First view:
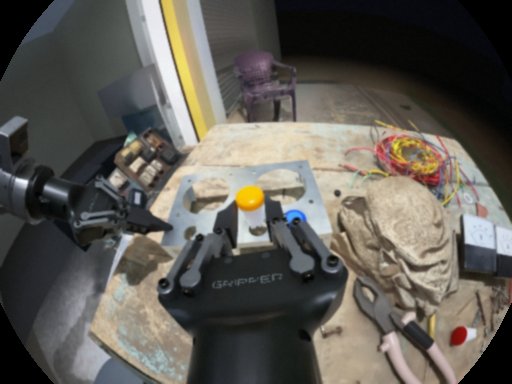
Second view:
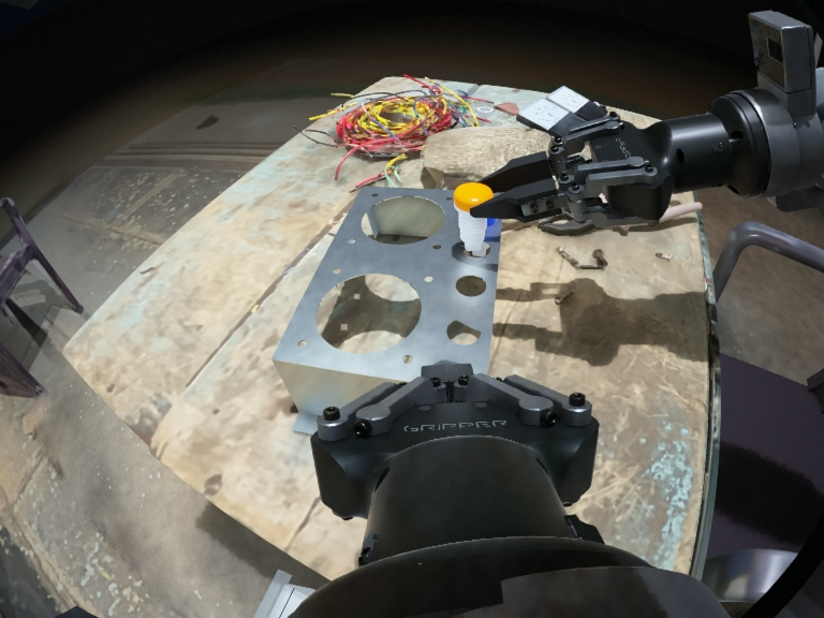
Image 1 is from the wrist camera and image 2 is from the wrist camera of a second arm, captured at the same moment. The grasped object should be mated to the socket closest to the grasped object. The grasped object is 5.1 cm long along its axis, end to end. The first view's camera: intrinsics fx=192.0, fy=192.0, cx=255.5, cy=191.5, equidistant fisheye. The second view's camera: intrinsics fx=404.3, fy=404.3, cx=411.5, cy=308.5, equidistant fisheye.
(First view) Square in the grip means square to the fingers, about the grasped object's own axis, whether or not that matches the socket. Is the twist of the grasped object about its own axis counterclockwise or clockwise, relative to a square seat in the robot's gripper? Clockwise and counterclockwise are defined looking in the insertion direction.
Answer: Counterclockwise

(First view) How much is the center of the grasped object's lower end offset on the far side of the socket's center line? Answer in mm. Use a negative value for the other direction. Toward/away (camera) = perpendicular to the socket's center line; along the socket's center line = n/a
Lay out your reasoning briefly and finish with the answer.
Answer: The first view: bottom at (256, 224), socket at (258, 228)
The second view: bottom at (472, 245), socket at (476, 248)
Let g be the gap along the axis, d the offset away from the first view's camera, and s the offset to the right in the first view
s ≈ -0.7 mm
In the first view it looks 4.5 mm out along the axis: 0.57 g + 0.82 d = 4.5
In the second view it looks 1.6 mm out along the axis: 0.77 g - 0.05 d + 0.63 s = 1.6
Solving: g = 2.9 mm, d = 3.5 mm
So: 3.5

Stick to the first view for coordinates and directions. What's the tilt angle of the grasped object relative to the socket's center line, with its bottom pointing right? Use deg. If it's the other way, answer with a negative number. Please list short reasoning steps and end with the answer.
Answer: Bottom at (256, 224)
50 mm back along its center line: (248, 193)
If it were straight, that would be at (249, 193)
The difference has a component of 1.0 px left
At about 1.07 px/mm, that's 1.0 / 1.07 = 0.9 mm
Its upper end leans asin(0.9 / 50) = 1° that way, so its bottom points right
So: 1
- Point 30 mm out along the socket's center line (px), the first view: (254, 211)
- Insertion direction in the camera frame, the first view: [0.13, 0.70, 0.70]
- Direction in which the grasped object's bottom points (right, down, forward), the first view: [0.15, 0.70, 0.70]
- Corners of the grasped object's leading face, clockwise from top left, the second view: (463, 240), (478, 239), (480, 251), (465, 252)
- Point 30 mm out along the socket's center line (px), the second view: (477, 216)
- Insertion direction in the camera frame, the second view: [0.08, 0.67, 0.74]
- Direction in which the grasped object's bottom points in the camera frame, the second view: [0.08, 0.65, 0.75]
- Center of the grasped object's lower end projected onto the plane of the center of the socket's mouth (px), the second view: (472, 248)
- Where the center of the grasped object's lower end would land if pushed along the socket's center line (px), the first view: (257, 225)
